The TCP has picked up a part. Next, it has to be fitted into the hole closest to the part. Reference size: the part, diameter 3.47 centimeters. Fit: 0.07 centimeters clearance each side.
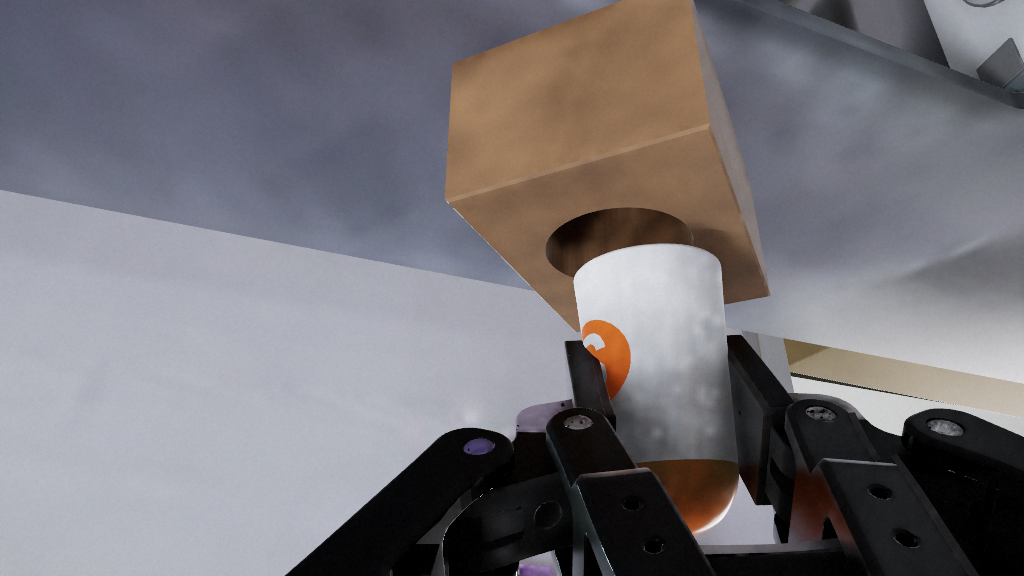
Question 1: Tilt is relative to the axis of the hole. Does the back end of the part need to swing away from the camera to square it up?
No
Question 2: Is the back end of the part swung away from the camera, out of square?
Yes
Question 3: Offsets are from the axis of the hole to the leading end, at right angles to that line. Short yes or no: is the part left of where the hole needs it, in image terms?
No
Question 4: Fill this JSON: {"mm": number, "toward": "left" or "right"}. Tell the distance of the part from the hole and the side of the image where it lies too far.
{"mm": 6.0, "toward": "right"}
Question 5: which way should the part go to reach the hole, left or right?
left
